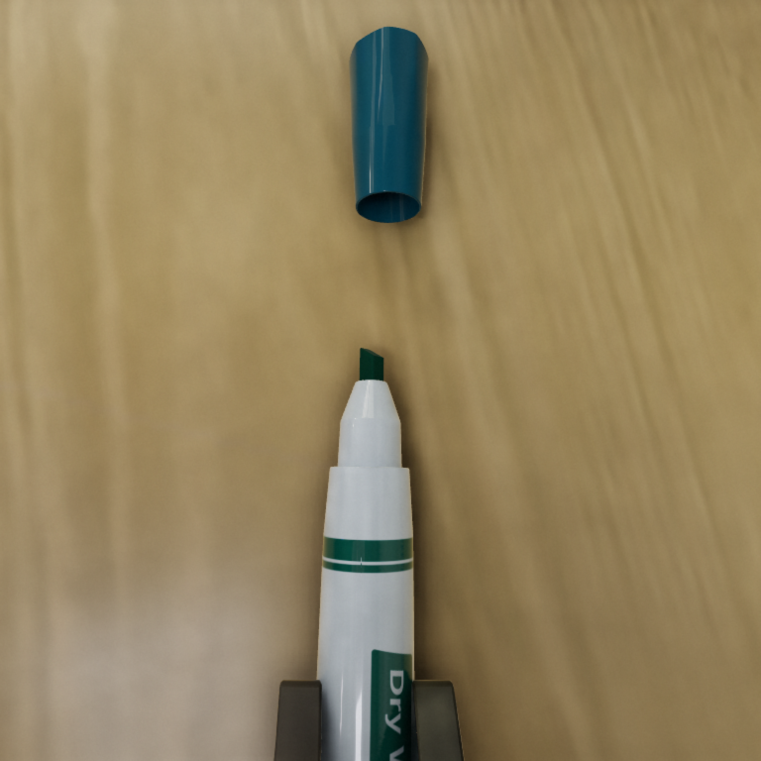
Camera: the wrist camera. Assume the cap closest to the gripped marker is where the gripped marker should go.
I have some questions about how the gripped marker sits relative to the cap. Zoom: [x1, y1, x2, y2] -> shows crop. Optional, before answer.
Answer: [190, 160, 540, 510]
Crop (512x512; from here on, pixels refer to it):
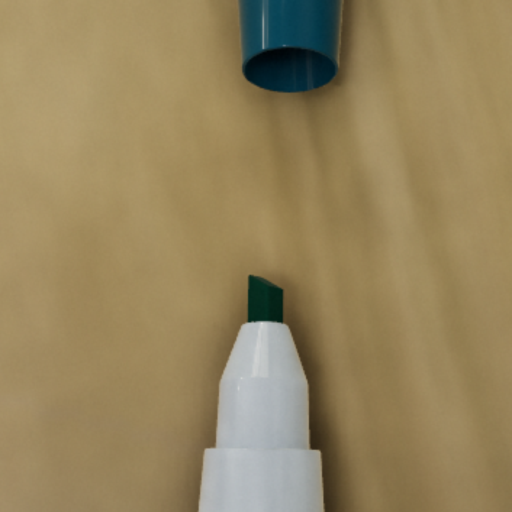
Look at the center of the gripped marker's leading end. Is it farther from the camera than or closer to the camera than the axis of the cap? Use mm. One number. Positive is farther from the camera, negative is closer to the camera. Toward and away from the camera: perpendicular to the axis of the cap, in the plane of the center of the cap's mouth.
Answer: 3.4
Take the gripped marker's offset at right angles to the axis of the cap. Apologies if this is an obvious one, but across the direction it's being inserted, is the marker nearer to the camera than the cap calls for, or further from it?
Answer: further
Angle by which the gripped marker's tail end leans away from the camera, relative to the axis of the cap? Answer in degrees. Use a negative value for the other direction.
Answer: -1
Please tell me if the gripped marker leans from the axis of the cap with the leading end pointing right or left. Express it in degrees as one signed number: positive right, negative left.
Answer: 1
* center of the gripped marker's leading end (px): x=262, y=274
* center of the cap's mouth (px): x=290, y=71
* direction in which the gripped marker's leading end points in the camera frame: [0.02, -0.98, 0.19]
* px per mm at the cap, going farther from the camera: 3.4
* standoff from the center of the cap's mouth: 29.1 mm
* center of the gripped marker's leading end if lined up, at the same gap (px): x=289, y=268
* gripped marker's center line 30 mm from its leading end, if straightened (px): x=260, y=491
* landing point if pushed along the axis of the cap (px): x=263, y=81
